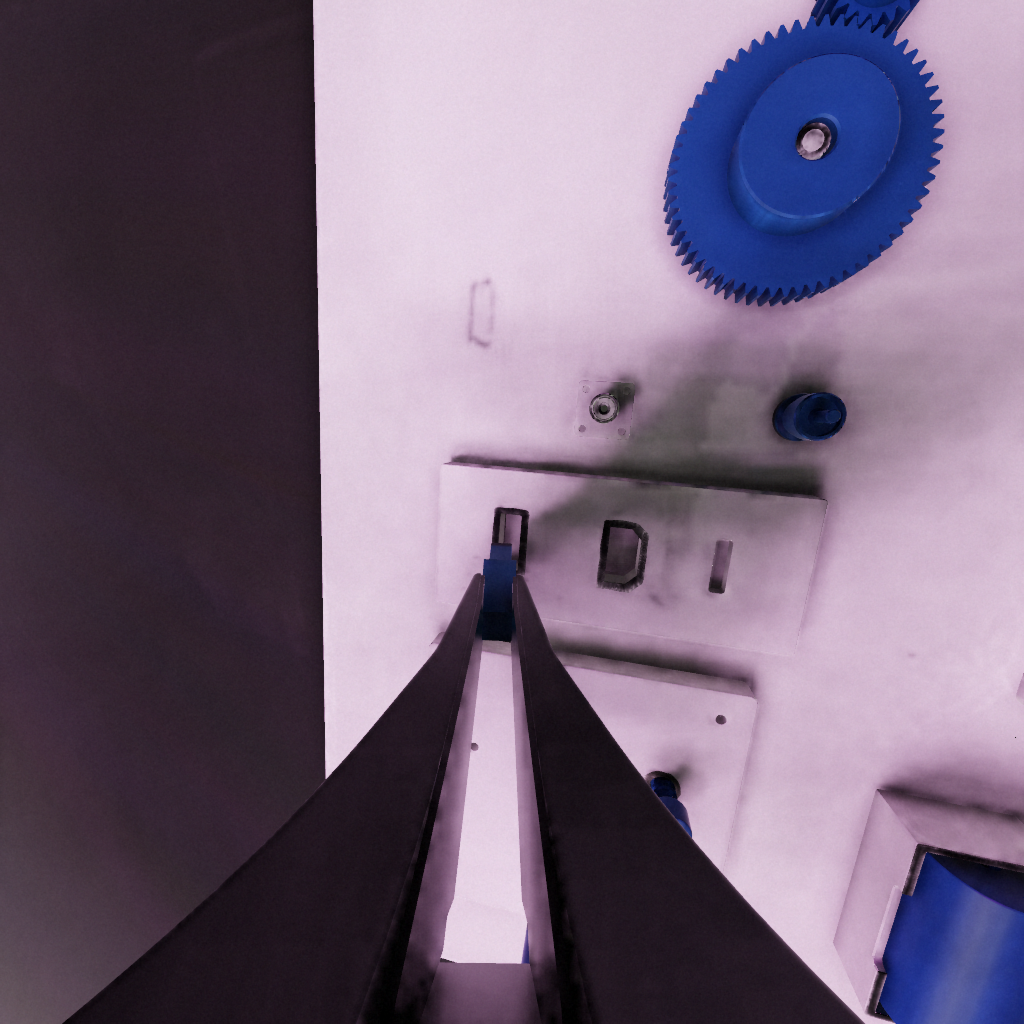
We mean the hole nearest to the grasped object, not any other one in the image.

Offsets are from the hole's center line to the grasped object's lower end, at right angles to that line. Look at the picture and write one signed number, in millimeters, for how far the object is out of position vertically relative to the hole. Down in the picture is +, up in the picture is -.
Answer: +5.8 mm
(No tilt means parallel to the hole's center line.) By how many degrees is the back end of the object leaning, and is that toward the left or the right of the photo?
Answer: 10°, toward the right.
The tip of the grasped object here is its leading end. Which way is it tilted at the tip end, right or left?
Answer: left
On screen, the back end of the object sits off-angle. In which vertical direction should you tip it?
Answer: Up
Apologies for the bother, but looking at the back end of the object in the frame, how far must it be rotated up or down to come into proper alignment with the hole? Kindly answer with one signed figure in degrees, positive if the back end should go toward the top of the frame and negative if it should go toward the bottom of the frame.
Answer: +16°
